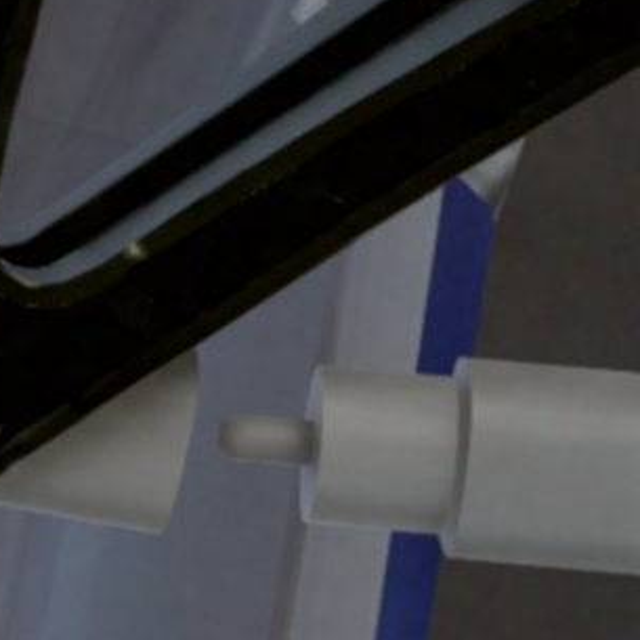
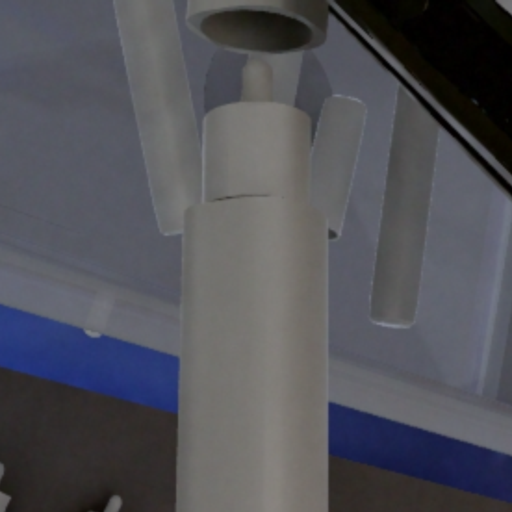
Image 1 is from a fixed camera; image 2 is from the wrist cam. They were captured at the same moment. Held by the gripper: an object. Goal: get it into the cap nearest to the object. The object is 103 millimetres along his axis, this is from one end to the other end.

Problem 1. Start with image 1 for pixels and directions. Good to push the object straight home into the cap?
Not yet. Swing the object's rear end 5° down in the image and 5° farther from the camera, pivoting on its leading end. Then slide it straight in.
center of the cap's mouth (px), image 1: (172, 433)
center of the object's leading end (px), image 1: (216, 435)
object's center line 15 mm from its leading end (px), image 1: (444, 456)
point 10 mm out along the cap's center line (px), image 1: (320, 460)
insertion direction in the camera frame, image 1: [-0.98, -0.17, -0.11]
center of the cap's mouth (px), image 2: (256, 31)
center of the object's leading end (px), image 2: (257, 60)
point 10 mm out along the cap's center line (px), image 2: (248, 132)
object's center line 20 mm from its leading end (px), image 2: (255, 261)
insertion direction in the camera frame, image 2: [0.08, -1.00, 0.06]
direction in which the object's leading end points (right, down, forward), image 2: [0.01, -0.99, 0.16]
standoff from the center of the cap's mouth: 2.9 mm
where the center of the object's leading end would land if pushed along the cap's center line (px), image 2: (260, 30)
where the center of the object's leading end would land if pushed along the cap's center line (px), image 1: (173, 427)
